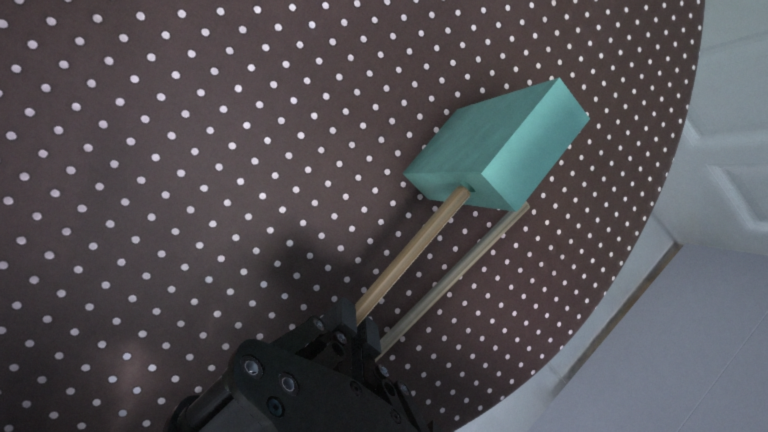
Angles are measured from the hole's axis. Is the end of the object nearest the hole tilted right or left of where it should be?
right
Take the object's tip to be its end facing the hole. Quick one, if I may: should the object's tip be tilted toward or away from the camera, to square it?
Away
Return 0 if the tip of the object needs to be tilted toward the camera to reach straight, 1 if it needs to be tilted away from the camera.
1
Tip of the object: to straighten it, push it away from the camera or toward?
Away
